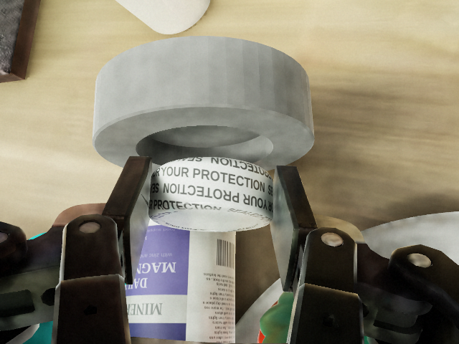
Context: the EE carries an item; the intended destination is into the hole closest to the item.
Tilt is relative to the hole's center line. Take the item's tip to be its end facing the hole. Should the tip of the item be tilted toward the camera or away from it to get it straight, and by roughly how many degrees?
Toward the camera, 3°
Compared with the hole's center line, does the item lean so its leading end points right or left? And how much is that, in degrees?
right, 3°
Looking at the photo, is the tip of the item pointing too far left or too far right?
It's pointing too far right.
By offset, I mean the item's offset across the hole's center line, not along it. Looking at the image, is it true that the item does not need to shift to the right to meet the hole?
Yes
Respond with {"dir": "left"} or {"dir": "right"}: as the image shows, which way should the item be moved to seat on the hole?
{"dir": "left"}
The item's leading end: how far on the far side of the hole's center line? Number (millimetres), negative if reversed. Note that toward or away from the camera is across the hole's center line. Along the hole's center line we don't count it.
0
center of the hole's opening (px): (205, 151)
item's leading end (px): (212, 175)
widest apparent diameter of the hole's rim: 137 px
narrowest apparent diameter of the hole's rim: 44 px
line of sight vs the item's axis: 72°
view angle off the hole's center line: 71°
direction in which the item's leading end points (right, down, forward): [0.02, -0.95, 0.32]
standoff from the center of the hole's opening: 9 mm
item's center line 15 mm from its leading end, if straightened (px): (213, 220)
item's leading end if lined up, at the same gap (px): (205, 176)
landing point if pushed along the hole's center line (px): (211, 150)
